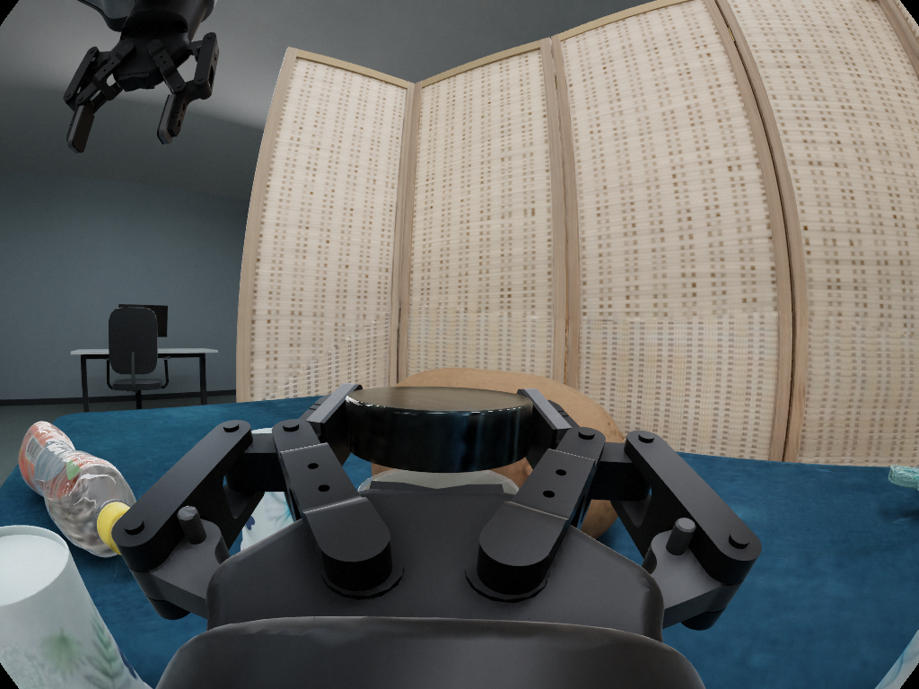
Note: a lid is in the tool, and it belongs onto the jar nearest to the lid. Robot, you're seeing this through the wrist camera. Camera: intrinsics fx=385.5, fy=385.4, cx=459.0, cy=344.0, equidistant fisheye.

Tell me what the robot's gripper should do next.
Move the lid 4.2 mm towards the camera. Then guide it straight on.

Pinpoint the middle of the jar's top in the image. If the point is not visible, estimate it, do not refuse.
[438, 488]

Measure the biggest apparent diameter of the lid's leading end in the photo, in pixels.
183 px

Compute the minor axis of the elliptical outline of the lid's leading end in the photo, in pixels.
48 px

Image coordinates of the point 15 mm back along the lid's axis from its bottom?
[439, 402]

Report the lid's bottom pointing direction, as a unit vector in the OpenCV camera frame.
[-0.03, 1.00, 0.00]

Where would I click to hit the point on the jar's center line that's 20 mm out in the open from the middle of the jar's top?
[438, 434]

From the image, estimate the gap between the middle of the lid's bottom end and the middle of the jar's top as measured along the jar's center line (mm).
15.6 mm

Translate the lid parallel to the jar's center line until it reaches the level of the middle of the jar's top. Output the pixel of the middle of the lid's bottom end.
[438, 484]
